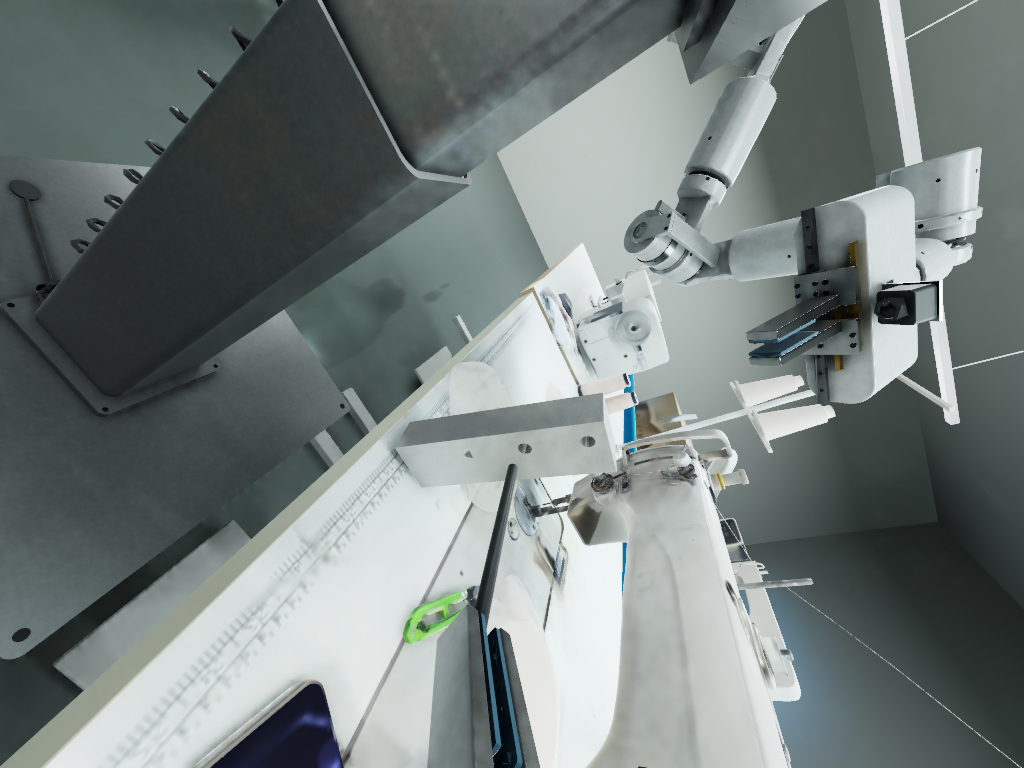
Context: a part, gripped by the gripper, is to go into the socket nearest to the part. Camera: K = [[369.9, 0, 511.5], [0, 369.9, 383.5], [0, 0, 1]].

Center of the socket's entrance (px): [524, 448]

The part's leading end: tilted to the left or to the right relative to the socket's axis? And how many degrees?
Left, 1°

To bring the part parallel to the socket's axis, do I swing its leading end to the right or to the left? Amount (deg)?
Right, 1°
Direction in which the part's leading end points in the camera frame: [0.13, -0.38, 0.92]

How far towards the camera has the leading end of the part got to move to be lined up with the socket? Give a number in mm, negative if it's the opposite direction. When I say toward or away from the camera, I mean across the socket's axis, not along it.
-1.6
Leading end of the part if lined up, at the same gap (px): [520, 470]
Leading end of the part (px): [512, 467]
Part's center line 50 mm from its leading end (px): [502, 517]
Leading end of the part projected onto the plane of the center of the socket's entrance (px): [518, 445]
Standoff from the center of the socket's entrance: 22.3 mm

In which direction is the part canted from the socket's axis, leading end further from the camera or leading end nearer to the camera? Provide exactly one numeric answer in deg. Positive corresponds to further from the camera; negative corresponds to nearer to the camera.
+13
